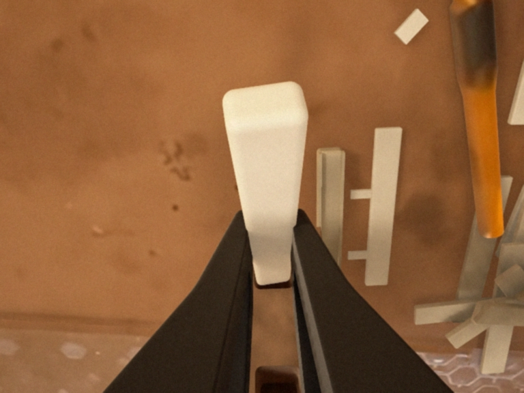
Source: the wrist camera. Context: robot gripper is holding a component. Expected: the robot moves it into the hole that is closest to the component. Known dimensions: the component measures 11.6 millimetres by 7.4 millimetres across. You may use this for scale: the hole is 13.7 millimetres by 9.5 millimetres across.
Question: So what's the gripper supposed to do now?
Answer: Tilt the component's tail end 8° further from the camera, pivoting on its leading end. Roll it 7° clockwise, as seen from its tail end. Then push it straight in.
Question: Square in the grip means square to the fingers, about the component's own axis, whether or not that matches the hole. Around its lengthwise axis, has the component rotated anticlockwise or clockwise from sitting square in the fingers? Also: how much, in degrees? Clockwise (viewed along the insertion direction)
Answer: 8° anticlockwise
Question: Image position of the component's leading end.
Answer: (272, 273)
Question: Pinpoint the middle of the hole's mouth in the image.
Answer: (273, 275)
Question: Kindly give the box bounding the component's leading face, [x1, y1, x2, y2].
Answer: [255, 262, 289, 286]
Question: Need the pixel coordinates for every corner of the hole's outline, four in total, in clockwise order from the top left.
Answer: (253, 263), (292, 262), (294, 288), (254, 289)
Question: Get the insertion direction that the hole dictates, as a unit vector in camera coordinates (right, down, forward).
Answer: [0.05, 0.55, 0.84]
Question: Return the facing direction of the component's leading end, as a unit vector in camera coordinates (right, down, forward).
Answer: [0.04, 0.43, 0.90]
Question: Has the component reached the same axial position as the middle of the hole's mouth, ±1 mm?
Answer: yes
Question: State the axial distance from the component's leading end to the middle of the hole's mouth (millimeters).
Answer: 0.8
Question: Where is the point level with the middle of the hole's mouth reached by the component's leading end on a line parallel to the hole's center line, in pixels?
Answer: (272, 274)
